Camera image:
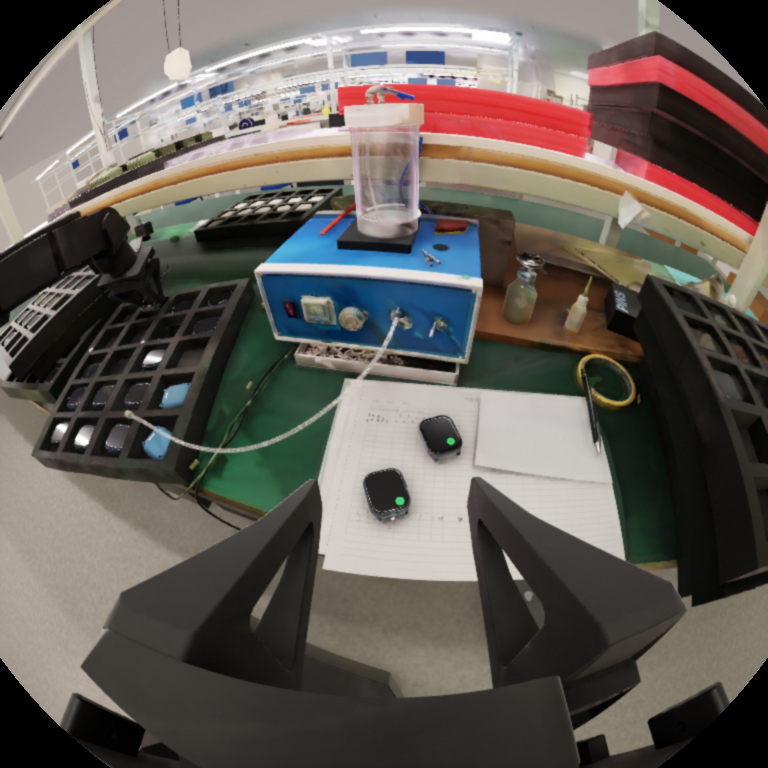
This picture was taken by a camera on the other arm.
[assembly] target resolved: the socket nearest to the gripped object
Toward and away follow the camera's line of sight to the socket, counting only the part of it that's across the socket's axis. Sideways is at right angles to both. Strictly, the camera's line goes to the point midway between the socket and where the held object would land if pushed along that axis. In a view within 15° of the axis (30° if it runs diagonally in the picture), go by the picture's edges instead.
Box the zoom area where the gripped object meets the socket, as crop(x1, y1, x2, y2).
crop(110, 250, 210, 350)
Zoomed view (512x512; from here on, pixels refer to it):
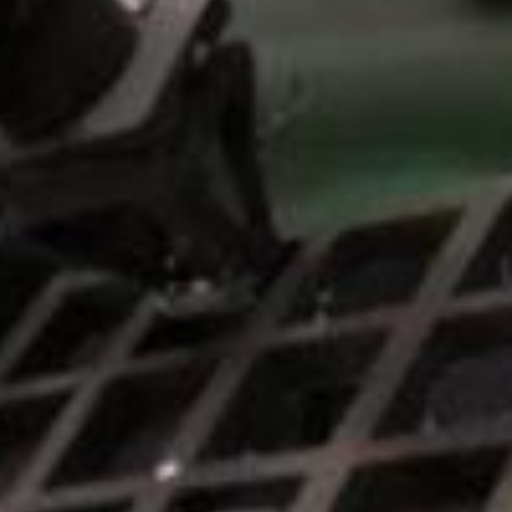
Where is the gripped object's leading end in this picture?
(227, 285)
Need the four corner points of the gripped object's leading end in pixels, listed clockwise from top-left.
(211, 262), (285, 250), (246, 310), (171, 321)
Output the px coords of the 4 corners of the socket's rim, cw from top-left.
(193, 262), (310, 235), (242, 335), (123, 361)
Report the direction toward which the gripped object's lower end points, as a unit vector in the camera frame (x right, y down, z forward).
[0.02, 0.60, 0.80]
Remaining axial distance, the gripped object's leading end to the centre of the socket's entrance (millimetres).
3.1 mm
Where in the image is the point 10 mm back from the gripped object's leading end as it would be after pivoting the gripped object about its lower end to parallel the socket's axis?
(216, 263)
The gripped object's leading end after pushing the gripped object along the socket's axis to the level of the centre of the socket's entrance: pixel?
(231, 292)
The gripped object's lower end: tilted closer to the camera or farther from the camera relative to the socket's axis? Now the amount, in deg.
3.3° farther
